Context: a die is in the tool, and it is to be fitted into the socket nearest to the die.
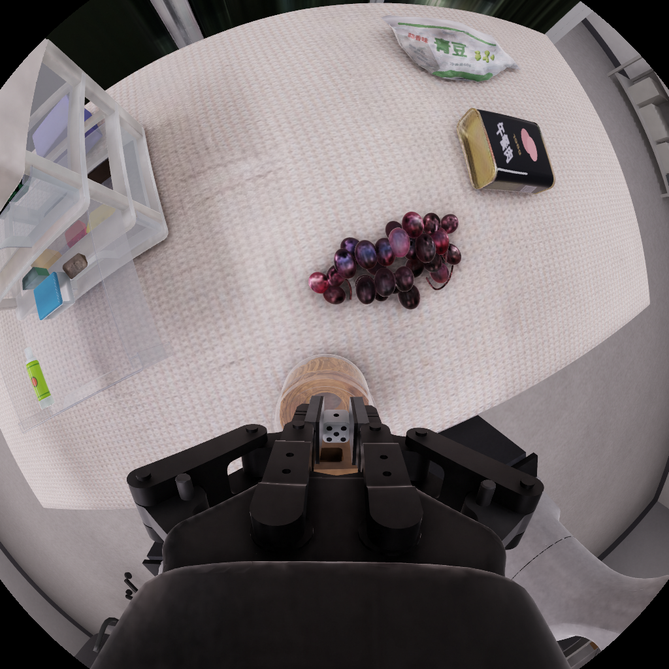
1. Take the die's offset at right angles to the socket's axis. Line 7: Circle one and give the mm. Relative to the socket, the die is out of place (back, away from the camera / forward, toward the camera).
Back, away from the camera, 4.4 mm
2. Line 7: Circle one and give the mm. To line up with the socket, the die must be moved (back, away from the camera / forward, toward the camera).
Forward, toward the camera, 4.4 mm
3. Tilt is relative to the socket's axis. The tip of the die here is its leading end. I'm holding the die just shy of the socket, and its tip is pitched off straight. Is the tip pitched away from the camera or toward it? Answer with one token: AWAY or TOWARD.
AWAY
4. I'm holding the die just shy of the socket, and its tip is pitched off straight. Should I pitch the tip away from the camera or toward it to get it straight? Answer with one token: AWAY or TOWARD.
TOWARD
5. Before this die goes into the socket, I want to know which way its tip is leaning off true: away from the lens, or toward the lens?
Away from the lens
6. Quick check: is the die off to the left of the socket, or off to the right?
It's off to the right.
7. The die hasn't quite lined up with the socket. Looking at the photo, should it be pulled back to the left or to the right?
It should be pulled back to the left.
